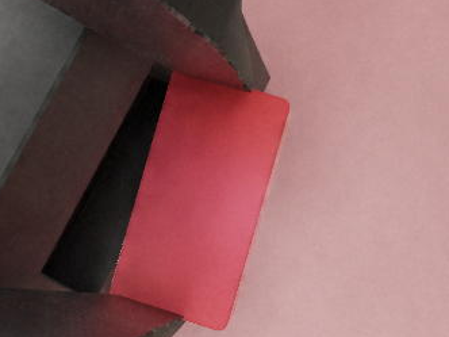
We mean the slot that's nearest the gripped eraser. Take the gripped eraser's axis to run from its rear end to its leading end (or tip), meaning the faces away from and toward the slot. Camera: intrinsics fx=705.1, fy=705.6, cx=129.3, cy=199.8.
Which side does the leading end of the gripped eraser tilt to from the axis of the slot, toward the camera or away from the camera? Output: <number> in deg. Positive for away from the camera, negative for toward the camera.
-17
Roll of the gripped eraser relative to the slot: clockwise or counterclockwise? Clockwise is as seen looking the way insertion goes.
Counterclockwise
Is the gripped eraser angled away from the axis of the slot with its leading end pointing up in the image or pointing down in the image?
Down
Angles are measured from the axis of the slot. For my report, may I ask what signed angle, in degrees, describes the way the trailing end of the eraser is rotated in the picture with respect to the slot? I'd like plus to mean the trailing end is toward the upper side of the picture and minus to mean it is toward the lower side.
+7°
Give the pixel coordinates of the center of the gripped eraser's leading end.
[148, 183]
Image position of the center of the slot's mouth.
[128, 178]
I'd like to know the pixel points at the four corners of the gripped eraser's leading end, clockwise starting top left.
[172, 64], [186, 82], [128, 288], [106, 297]
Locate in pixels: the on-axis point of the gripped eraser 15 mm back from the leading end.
[231, 207]
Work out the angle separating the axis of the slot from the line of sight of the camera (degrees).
60°
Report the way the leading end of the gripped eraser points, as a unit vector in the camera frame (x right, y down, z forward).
[-0.94, -0.27, 0.22]
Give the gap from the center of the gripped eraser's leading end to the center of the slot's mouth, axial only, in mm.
4.3 mm
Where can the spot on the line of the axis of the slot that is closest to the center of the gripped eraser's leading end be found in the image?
[147, 186]
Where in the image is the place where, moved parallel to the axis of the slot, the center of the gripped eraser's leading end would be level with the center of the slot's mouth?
[129, 175]
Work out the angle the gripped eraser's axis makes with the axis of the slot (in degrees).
18°
